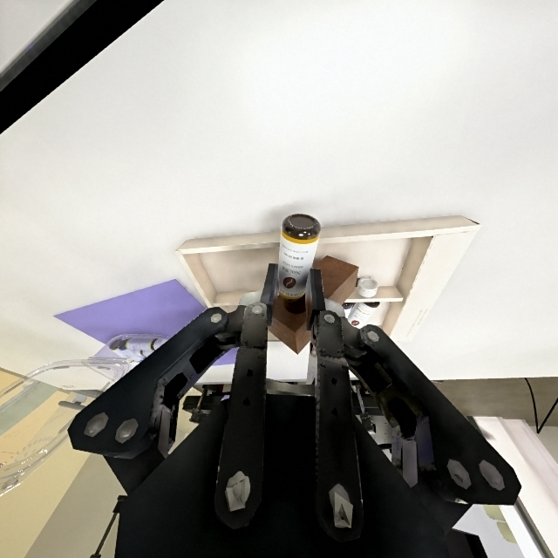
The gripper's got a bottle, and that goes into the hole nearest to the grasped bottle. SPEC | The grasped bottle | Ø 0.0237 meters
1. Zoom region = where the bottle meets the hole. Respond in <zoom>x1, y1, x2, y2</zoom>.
<zoom>240, 190, 380, 330</zoom>
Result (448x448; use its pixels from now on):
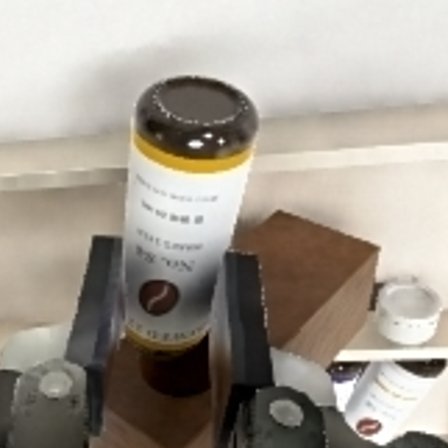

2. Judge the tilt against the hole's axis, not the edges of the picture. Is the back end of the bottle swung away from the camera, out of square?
No

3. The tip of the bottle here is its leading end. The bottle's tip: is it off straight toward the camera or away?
Away, by 7°.

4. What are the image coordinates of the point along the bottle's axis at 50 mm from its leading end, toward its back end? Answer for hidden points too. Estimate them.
[185, 185]

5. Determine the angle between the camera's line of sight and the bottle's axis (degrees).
39°

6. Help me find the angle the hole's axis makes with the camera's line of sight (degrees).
42°

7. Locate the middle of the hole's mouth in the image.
[182, 361]

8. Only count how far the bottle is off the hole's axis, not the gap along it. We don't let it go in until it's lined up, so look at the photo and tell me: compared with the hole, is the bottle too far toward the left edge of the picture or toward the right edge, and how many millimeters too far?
Toward the left edge, 5.1 mm

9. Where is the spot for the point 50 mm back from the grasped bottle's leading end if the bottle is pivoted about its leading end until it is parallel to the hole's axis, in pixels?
[139, 172]

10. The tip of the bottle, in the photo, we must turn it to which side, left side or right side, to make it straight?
right

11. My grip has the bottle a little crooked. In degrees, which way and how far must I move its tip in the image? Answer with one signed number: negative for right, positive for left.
-10°

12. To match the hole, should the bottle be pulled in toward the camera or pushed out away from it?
Pulled in

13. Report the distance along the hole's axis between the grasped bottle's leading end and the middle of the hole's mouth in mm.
8.8 mm

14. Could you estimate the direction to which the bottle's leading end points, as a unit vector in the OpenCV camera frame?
[-0.06, 0.68, 0.73]

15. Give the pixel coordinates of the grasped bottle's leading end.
[160, 336]
